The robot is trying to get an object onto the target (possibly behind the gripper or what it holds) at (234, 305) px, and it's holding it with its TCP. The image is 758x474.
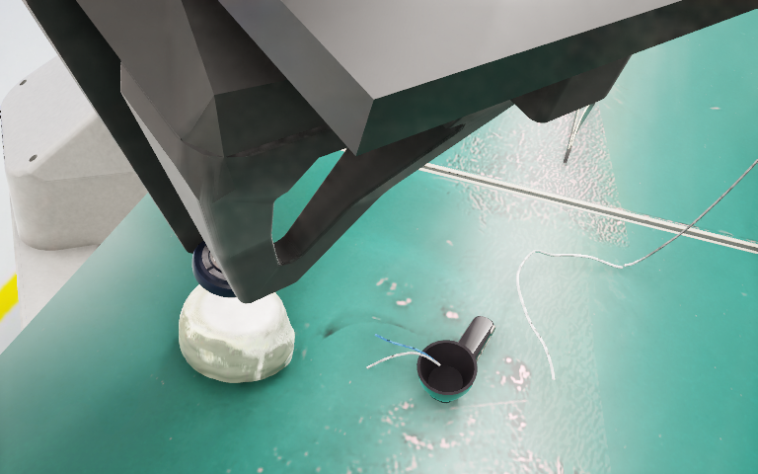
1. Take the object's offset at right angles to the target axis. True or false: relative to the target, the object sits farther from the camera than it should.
False
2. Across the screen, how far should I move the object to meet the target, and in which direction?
1.3 mm to the right
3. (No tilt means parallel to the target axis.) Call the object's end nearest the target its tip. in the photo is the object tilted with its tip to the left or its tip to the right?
left
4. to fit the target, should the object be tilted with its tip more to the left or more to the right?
right
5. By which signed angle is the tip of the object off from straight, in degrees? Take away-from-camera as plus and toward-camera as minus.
+12°
